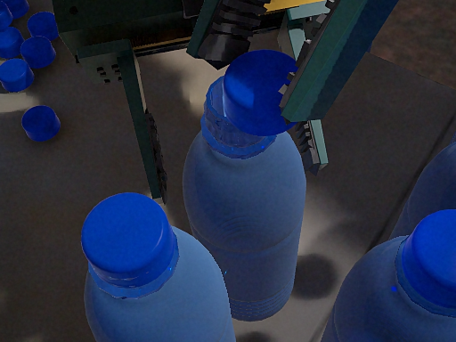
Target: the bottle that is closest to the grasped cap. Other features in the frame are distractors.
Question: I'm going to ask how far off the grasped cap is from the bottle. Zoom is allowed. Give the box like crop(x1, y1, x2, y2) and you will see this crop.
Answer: crop(160, 0, 350, 190)
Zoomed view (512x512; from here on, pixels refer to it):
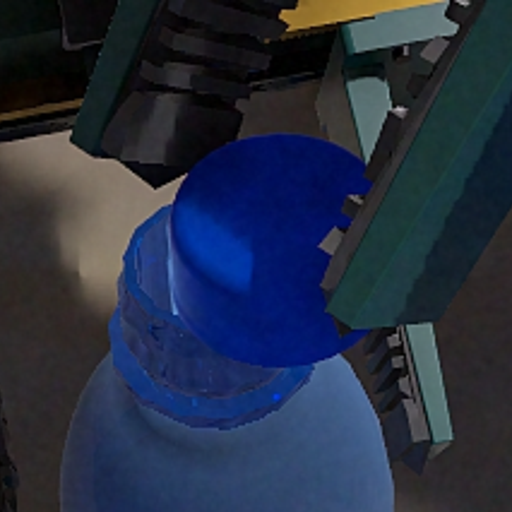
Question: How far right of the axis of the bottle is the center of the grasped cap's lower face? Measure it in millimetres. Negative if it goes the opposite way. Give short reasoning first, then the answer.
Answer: Leading end at [279, 279], bottle at [210, 260]
Gap along the axis ≈ 1.9 mm
Pushed straight on, it lands at [279, 288]
Its miss has a component of 68.6 px right
Scale that way ≈ 7.37 px/mm
Offset = 68.6 / 7.37 = 9.3 mm
So: 9.3
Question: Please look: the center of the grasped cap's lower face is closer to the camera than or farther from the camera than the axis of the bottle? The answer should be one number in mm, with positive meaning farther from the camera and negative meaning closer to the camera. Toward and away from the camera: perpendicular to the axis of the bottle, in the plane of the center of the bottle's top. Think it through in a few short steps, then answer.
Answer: Leading end at [279, 279], bottle at [210, 260]
Gap along the axis ≈ 1.9 mm
Pushed straight on, it lands at [279, 288]
Its miss has a component of 30.2 px closer to the camera
Scale that way ≈ 5.72 px/mm
Offset = 30.2 / 5.72 = 5.3 mm
So: -5.3
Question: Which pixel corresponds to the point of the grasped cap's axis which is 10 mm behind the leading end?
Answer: [280, 228]
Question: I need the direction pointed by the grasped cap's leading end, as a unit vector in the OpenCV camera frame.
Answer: [0.06, 0.53, 0.84]
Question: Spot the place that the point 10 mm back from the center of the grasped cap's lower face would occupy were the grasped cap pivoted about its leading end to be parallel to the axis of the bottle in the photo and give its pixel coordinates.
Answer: [279, 228]
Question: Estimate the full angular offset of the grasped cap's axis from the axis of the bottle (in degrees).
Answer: 0°
